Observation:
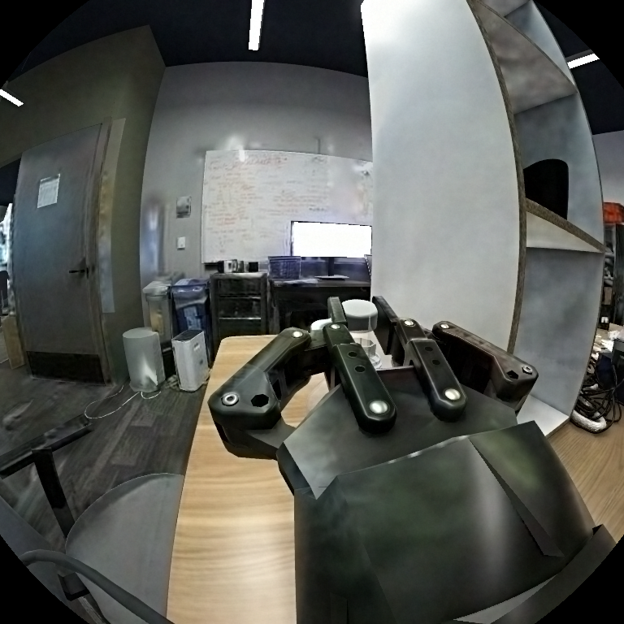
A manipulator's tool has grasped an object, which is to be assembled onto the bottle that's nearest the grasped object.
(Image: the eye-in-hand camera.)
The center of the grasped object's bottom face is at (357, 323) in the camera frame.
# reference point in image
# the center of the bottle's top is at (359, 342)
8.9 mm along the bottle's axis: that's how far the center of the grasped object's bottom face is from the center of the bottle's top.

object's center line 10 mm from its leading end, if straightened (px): (358, 307)
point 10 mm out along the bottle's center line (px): (360, 325)
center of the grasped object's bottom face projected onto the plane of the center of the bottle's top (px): (356, 336)

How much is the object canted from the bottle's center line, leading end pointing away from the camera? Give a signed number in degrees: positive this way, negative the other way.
15

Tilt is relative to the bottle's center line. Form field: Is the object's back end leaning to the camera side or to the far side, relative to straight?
The back end leans 15° to the camera side.
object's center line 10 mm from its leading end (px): (358, 308)
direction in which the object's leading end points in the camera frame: [0.03, 0.89, 0.45]

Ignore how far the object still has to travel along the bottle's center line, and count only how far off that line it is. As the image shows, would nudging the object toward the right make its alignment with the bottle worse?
No

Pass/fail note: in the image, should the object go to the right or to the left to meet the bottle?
To the right

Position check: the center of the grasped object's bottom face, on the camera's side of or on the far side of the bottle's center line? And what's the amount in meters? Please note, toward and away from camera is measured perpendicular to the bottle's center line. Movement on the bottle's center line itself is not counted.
0.0113 m to the far side

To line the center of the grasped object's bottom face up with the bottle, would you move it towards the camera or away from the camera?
towards
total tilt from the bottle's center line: 15°
